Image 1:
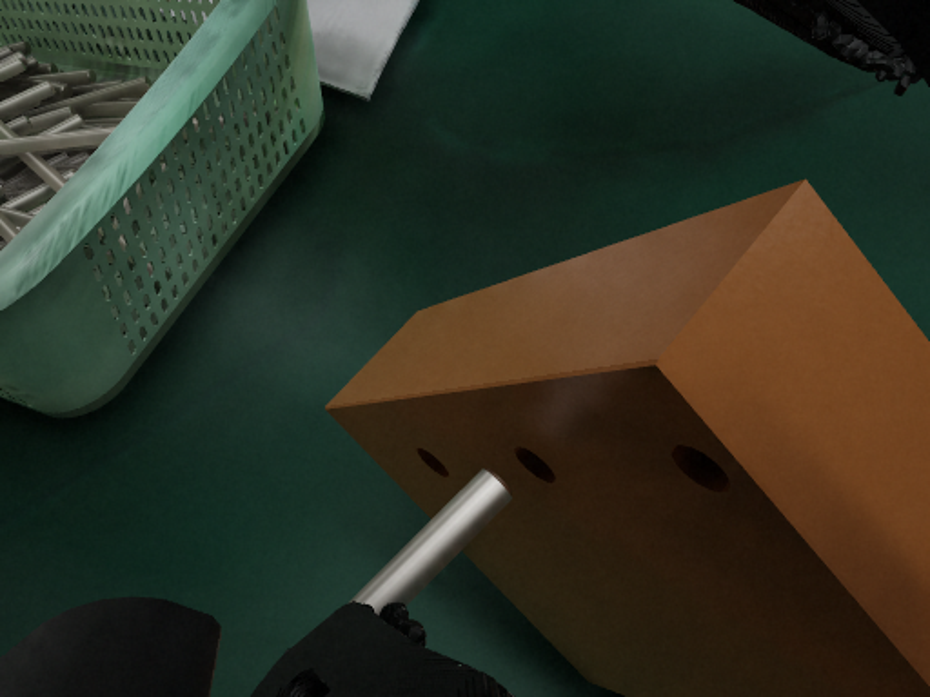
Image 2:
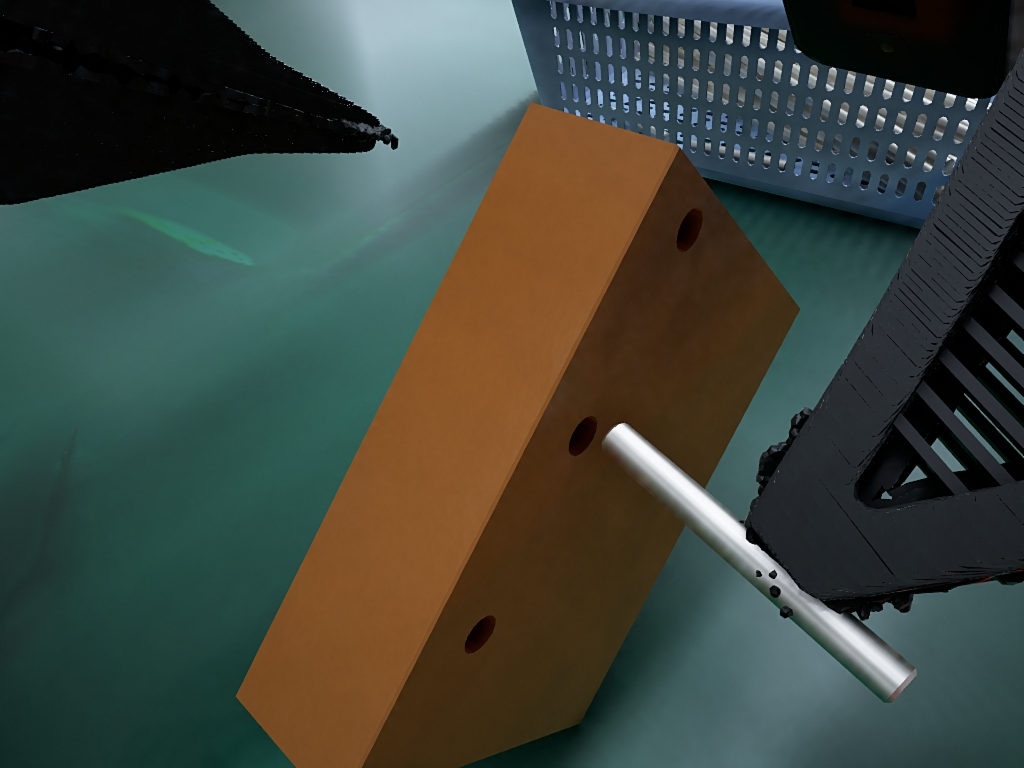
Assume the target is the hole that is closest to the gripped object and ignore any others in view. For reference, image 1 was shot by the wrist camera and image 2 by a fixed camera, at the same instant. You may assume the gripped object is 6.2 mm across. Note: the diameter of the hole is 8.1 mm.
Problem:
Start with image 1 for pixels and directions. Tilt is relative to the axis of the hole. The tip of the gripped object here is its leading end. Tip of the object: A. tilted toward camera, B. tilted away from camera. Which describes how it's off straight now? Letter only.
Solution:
A
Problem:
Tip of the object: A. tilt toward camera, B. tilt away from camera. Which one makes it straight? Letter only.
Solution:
B
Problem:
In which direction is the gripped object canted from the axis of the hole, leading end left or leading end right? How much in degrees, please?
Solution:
right, 5°
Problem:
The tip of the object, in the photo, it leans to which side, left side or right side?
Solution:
right
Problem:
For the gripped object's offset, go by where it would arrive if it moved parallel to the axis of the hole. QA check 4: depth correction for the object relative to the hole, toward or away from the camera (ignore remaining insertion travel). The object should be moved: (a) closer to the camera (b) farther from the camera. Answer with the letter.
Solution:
b
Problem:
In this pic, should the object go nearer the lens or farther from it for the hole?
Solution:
Farther
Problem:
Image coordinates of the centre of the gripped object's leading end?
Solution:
(500, 480)
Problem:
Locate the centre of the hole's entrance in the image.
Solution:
(534, 465)
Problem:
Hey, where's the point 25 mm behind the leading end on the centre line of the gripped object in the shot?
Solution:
(377, 604)
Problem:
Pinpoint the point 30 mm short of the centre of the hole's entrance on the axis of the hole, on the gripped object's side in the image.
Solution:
(407, 617)
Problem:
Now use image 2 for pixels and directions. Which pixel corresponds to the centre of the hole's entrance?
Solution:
(583, 436)
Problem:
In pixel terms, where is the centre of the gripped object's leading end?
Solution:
(612, 435)
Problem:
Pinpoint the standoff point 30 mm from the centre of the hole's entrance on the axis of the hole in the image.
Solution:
(732, 521)
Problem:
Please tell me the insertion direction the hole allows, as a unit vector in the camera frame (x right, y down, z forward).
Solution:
[-0.73, -0.41, 0.55]
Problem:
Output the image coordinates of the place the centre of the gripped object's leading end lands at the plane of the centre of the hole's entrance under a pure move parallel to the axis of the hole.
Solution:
(581, 417)
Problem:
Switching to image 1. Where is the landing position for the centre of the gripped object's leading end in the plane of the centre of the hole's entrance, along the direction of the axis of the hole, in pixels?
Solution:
(528, 447)
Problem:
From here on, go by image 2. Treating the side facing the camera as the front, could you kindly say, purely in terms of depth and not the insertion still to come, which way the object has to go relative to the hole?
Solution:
Toward the back
